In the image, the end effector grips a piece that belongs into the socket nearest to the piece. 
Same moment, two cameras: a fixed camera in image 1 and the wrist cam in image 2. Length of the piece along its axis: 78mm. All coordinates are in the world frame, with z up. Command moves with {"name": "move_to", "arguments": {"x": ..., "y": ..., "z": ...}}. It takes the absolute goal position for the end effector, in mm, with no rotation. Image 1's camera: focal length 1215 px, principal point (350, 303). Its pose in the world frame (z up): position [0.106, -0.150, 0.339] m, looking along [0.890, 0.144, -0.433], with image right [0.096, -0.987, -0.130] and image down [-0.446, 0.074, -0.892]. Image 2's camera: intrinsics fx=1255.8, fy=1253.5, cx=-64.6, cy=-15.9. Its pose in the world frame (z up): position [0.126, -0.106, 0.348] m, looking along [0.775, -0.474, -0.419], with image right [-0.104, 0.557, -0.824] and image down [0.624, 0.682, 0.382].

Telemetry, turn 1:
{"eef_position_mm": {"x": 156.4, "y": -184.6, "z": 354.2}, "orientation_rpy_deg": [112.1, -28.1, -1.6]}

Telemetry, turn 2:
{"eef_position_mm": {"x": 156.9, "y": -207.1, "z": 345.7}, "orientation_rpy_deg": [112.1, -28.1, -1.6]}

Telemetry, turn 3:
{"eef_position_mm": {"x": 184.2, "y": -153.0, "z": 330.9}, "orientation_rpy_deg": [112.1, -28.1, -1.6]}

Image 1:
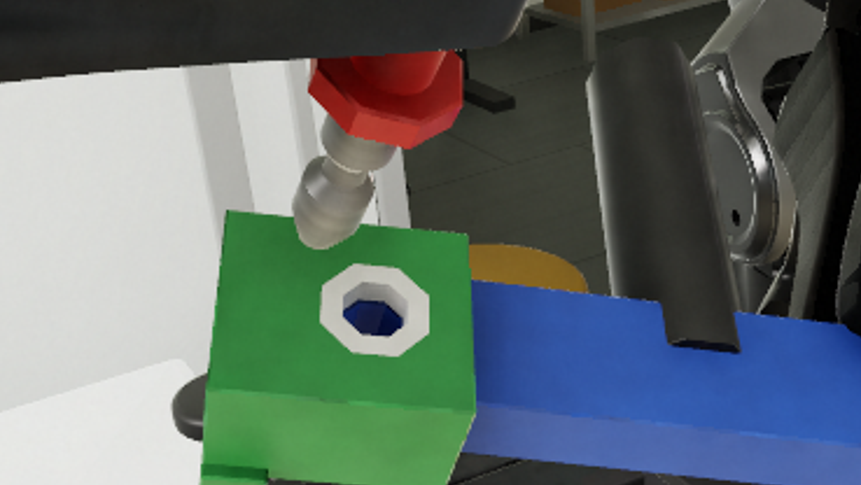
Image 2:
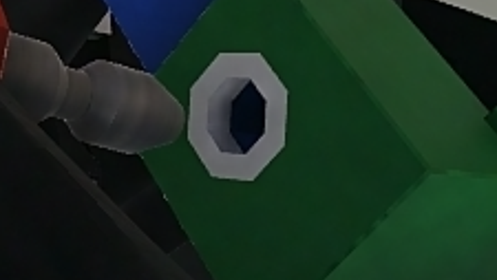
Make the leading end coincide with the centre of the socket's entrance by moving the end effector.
{"name": "move_to", "arguments": {"x": 197.6, "y": -155.4, "z": 316.8}}
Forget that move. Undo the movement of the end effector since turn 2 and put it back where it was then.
{"name": "move_to", "arguments": {"x": 156.9, "y": -207.1, "z": 345.7}}
